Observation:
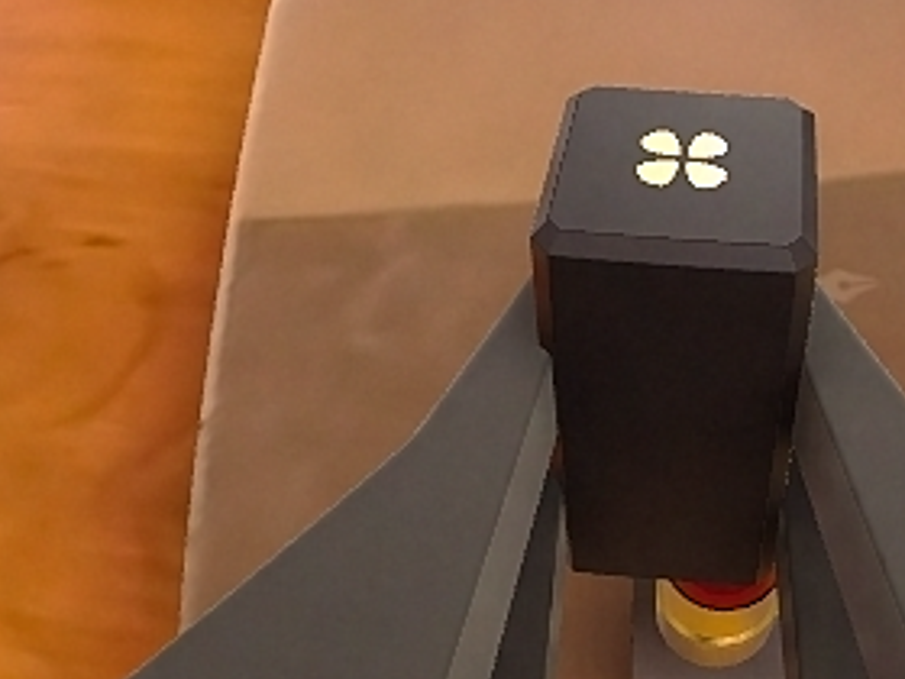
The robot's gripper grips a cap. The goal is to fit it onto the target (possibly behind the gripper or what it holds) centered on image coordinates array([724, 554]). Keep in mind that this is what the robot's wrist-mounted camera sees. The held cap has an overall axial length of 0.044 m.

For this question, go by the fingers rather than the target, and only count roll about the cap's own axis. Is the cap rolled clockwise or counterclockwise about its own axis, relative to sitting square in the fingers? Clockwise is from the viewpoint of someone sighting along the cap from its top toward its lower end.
Clockwise

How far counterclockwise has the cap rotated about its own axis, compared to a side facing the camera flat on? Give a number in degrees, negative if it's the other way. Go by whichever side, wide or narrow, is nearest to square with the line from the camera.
-3

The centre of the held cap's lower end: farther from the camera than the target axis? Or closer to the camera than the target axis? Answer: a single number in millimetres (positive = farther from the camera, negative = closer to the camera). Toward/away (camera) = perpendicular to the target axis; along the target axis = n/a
3

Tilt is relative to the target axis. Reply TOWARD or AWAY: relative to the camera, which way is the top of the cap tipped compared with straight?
AWAY

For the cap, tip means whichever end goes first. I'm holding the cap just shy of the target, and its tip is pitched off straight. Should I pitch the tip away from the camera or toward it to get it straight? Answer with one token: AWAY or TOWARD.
AWAY

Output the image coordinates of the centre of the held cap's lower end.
x=672, y=495

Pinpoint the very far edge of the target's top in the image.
x=727, y=498

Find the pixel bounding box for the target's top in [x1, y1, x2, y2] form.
[661, 498, 785, 611]

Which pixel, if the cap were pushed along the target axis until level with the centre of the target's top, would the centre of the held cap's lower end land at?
x=672, y=523

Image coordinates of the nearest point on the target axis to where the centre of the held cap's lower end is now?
x=727, y=527

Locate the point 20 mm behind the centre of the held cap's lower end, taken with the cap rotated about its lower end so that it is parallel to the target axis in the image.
x=674, y=411

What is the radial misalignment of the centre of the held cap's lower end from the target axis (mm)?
7
